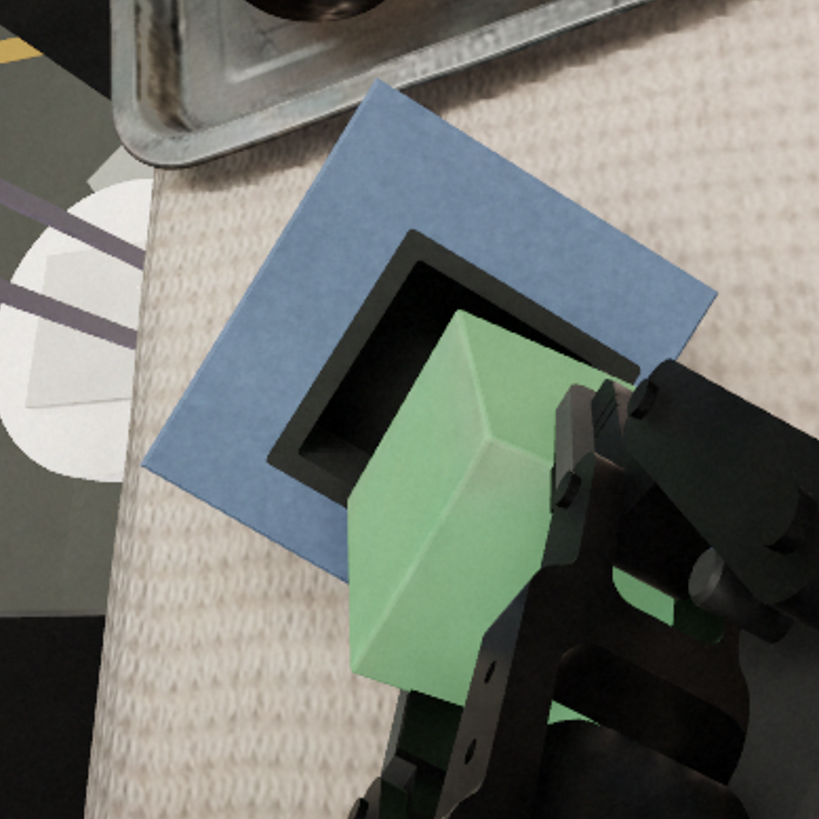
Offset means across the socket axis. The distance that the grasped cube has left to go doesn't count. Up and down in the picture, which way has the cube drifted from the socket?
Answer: Down
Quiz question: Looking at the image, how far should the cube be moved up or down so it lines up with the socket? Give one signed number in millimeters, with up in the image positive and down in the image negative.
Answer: +5 mm
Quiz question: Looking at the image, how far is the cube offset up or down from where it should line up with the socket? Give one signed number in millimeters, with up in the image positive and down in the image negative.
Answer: -5 mm
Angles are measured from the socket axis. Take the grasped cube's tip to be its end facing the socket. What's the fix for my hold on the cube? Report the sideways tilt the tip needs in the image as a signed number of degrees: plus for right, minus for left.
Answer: 3.2°
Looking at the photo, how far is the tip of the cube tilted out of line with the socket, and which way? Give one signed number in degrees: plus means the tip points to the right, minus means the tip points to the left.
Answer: -3.2°
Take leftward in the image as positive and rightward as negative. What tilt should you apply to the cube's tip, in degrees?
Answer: -3.2°
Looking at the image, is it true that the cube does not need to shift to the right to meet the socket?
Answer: Yes
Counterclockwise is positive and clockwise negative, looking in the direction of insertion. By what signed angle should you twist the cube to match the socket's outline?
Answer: -4.9°
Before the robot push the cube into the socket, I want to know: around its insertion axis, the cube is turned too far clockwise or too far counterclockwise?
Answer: Too far counterclockwise
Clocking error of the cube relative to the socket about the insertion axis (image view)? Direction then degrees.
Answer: CCW 4.9 deg
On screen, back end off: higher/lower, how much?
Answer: Lower, 16.9°
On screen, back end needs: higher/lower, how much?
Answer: Higher, 16.9°
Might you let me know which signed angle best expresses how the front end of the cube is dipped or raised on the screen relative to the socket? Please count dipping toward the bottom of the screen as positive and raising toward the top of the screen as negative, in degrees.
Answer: -16.9°
